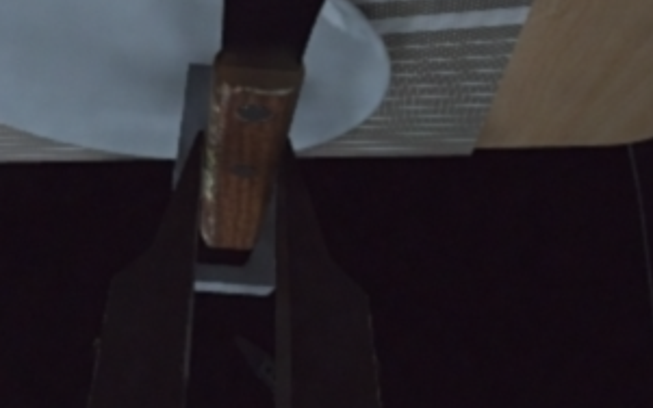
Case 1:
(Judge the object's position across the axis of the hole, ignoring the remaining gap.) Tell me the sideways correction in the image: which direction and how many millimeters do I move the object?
Left, 3.3 mm
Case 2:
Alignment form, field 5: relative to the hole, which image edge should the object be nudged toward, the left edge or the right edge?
Left edge
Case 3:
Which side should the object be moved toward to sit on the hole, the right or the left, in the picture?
left
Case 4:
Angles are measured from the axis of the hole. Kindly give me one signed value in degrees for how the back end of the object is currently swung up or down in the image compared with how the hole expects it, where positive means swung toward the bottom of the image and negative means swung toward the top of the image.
-6°
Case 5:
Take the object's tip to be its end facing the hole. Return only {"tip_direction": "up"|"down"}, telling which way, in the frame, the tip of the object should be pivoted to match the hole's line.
{"tip_direction": "up"}
